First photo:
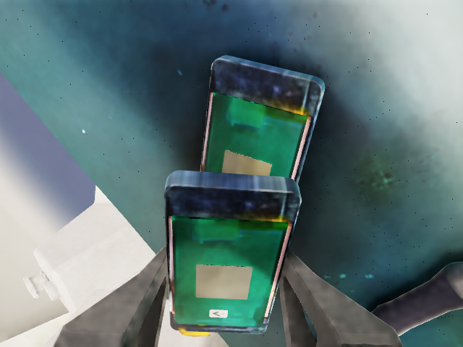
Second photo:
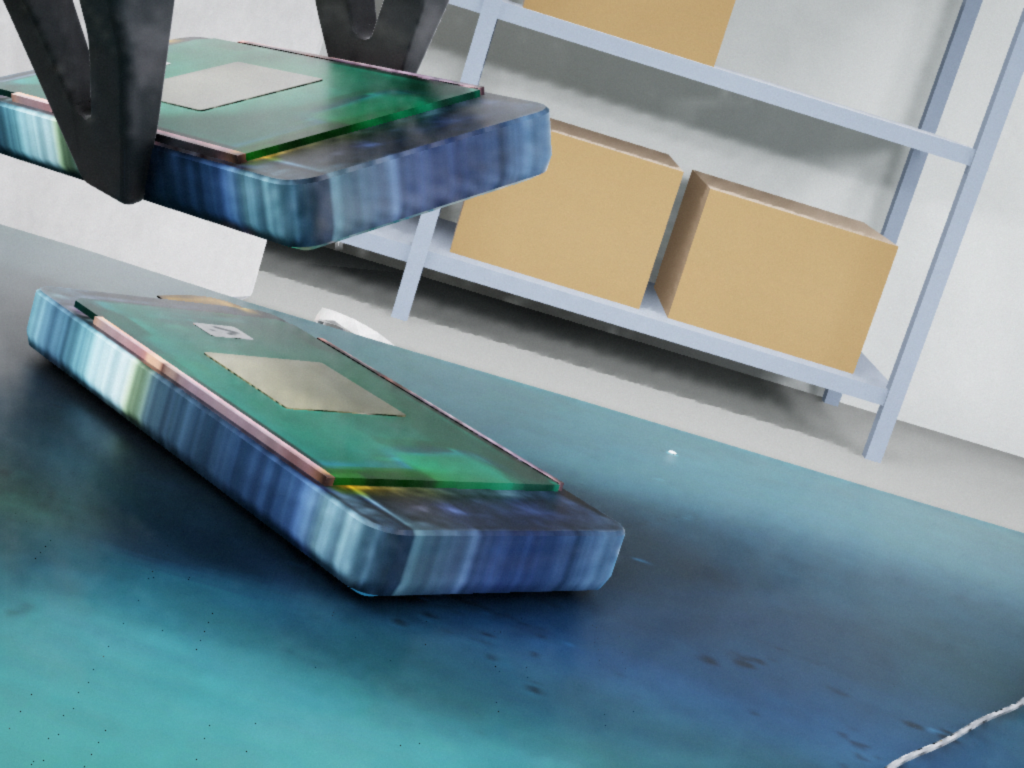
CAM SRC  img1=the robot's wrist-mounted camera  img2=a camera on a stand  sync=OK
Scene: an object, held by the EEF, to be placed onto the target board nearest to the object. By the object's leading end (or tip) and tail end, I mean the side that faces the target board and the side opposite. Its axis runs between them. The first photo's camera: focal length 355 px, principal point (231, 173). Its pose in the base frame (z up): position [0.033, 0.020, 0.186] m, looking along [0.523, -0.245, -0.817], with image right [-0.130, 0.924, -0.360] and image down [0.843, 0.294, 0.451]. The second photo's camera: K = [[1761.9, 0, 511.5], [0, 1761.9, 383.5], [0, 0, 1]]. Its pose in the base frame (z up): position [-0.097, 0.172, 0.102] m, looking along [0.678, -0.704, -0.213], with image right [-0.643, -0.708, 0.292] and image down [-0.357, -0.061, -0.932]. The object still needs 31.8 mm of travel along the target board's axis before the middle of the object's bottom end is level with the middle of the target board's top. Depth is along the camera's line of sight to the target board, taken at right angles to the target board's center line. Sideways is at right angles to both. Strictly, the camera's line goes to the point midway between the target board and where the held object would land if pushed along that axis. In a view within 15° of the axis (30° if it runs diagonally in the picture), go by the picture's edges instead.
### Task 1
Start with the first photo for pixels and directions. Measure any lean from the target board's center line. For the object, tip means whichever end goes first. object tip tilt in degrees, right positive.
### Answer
-22.7

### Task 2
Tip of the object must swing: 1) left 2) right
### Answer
2

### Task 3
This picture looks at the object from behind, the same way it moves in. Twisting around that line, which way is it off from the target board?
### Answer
Counterclockwise.

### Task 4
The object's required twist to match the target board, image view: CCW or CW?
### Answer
CW

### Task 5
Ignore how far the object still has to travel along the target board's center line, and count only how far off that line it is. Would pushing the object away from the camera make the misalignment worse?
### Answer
Yes

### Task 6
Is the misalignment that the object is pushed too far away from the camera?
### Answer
Yes
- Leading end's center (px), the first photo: (224, 255)
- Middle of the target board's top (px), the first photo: (245, 176)
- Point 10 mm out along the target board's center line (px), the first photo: (239, 185)
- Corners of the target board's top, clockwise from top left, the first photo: (209, 90), (311, 117), (276, 249), (196, 220)
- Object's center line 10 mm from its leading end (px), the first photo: (224, 271)
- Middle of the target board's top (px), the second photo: (306, 386)
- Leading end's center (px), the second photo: (242, 162)
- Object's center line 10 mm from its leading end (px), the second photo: (235, 108)
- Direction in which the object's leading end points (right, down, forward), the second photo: [0.06, 0.92, 0.39]
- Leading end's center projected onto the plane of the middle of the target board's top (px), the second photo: (197, 327)
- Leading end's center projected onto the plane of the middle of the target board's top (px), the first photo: (245, 220)
